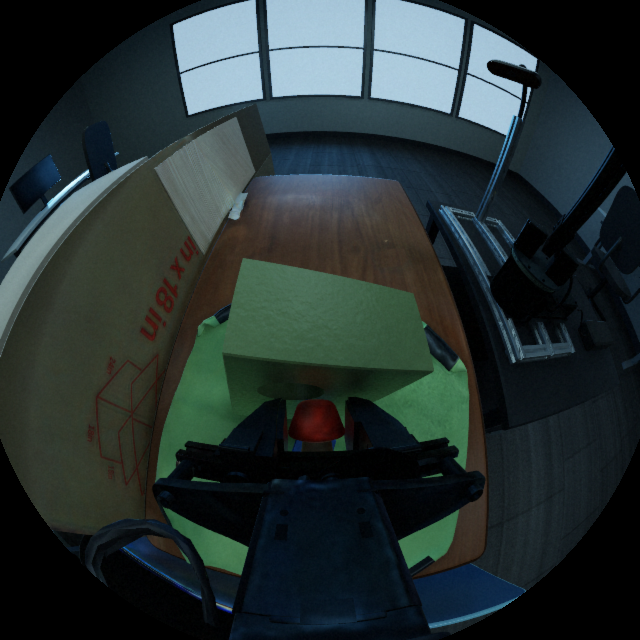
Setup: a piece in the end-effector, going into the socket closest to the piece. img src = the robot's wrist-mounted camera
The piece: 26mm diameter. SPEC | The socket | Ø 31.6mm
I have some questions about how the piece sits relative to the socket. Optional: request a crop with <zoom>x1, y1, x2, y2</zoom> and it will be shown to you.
<zoom>200, 310, 390, 500</zoom>
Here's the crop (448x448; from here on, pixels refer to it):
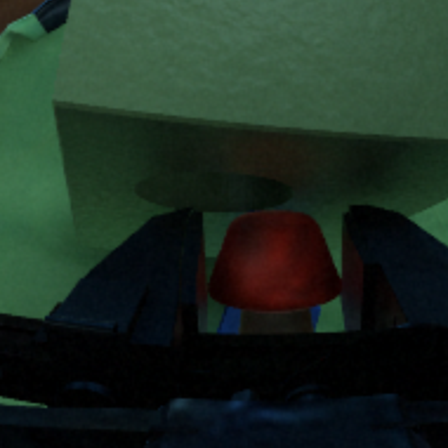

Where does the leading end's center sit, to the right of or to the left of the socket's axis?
Right

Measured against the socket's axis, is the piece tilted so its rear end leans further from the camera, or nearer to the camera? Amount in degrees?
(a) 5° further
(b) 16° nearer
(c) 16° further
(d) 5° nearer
c

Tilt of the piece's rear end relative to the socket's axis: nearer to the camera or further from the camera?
Further

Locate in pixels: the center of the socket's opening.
[214, 195]

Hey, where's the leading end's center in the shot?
[273, 210]

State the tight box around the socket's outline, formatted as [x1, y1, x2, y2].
[133, 171, 294, 212]

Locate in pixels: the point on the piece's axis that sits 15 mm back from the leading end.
[275, 285]

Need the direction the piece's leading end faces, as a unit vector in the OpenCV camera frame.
[-0.02, -0.96, 0.28]

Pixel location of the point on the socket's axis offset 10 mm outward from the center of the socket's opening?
[213, 244]

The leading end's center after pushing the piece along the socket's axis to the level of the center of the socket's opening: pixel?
[272, 194]
